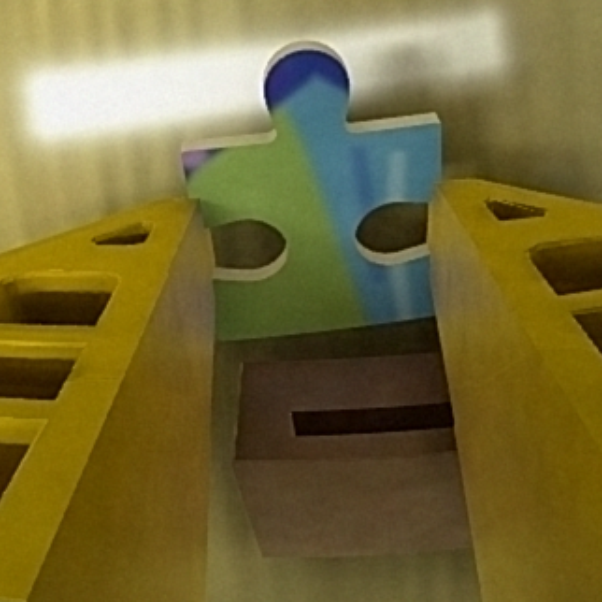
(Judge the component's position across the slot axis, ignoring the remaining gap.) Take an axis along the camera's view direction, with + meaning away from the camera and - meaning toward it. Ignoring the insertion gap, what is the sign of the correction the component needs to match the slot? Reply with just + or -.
-

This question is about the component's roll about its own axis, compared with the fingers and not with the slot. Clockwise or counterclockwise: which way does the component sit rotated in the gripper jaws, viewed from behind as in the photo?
Counterclockwise

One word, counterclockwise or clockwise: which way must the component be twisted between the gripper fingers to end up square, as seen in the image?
clockwise

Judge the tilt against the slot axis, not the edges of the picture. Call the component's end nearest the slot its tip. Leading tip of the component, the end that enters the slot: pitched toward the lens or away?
Toward the lens

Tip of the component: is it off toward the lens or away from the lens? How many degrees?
Toward the lens, 5°

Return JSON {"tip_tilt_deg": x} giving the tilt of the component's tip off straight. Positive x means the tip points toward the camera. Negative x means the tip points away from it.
{"tip_tilt_deg": 5}

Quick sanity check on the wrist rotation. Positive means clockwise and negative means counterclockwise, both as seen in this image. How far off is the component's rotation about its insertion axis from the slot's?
-6°

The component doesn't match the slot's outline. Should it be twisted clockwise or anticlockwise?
clockwise

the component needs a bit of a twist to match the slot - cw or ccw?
cw

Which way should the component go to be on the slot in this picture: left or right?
right

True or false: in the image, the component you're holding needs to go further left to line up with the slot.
False

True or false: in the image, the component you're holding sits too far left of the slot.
True
